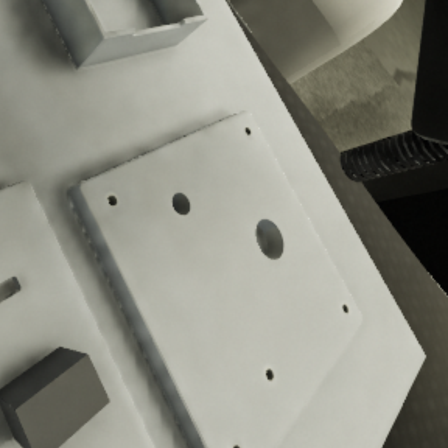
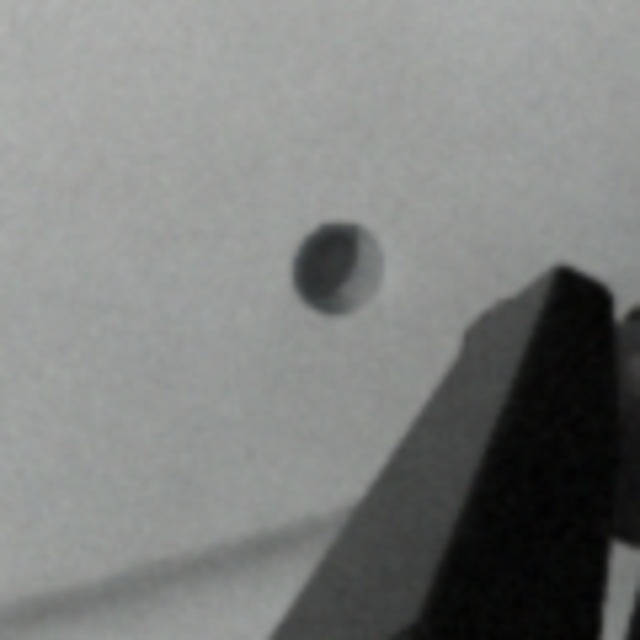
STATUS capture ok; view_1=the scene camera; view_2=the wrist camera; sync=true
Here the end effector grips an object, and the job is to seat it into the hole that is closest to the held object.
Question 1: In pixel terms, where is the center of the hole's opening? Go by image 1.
[181, 203]
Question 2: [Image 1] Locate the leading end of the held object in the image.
[349, 167]
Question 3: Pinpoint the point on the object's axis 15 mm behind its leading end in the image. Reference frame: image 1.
[427, 145]
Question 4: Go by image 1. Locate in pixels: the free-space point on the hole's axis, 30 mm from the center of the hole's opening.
[251, 182]
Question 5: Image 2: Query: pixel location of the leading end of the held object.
[511, 352]
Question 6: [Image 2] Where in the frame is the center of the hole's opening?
[340, 269]
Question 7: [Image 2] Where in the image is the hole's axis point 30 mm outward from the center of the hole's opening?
[436, 332]
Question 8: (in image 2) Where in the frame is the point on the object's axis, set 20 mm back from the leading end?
[617, 418]
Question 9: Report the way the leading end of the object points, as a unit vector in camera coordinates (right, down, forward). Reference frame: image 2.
[-0.32, -0.11, 0.94]
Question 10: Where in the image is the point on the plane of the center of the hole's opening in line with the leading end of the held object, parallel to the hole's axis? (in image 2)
[317, 231]
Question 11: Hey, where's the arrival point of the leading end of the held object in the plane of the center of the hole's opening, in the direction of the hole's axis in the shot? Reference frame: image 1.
[188, 212]
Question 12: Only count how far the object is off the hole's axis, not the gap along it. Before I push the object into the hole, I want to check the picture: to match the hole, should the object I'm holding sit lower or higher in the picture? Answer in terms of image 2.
lower
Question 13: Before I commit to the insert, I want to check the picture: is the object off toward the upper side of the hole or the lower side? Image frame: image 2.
It's off toward the upper side in the picture.
